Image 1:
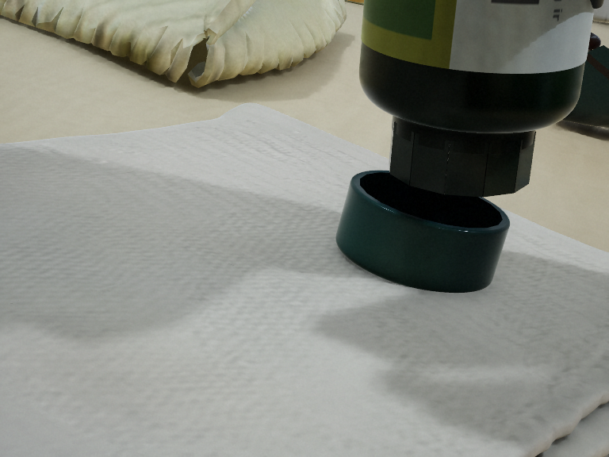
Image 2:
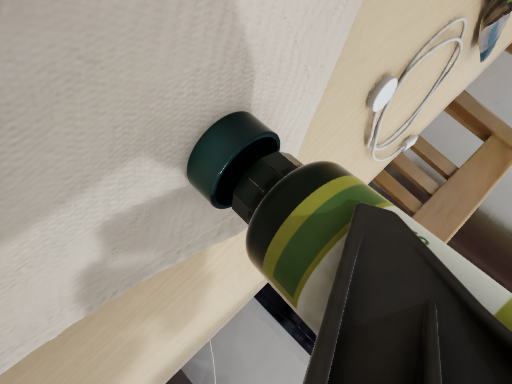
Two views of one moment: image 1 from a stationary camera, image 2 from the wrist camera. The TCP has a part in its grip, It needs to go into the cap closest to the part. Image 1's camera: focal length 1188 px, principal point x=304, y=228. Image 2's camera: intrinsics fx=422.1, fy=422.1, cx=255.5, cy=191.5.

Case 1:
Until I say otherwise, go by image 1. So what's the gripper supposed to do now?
Tilt the part's tail end 9° right and 4° away from the camera, pivoting on its leading end. Shift the part 4.3 mm left and 1.9 mm toward the camera. Then push it straight in.
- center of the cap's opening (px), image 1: x=430, y=199
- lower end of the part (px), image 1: x=457, y=172
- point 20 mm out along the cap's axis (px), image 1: x=454, y=119
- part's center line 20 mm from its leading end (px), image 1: x=467, y=89
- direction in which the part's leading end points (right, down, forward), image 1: [-0.06, 0.93, 0.36]
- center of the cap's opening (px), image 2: x=247, y=172
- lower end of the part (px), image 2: x=264, y=185
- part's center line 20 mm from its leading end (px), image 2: x=297, y=215
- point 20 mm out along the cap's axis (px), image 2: x=282, y=203
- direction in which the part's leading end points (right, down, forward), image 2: [-0.62, -0.57, 0.54]
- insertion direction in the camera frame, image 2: [-0.69, -0.62, 0.38]
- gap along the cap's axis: 7.6 mm
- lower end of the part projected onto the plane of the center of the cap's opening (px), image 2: x=251, y=174
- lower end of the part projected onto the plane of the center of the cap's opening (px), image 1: x=449, y=202
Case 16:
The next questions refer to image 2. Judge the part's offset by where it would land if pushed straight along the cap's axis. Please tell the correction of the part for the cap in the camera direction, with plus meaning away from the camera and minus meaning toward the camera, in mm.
-4.7 mm
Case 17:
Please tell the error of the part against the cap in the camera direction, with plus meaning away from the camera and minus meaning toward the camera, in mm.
+4.7 mm
